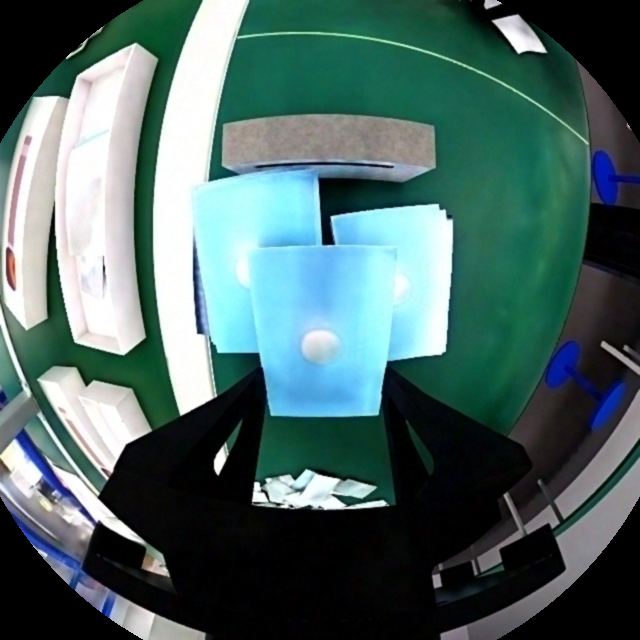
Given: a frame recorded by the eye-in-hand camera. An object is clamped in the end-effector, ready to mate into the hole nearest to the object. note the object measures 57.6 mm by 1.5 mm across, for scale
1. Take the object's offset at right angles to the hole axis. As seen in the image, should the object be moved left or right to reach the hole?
Right
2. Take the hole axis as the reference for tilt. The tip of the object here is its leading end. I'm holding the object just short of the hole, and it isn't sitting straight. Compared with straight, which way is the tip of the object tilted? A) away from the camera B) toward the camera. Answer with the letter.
B
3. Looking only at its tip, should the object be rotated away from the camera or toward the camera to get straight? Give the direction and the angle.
Away from the camera, 2°
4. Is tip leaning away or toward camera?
toward
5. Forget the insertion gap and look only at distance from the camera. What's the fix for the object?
Move it away from the camera.
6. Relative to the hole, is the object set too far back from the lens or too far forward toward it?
Too far forward toward the lens, 18.1 mm.
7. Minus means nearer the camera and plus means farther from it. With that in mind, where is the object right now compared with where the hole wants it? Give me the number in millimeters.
-18.1 mm
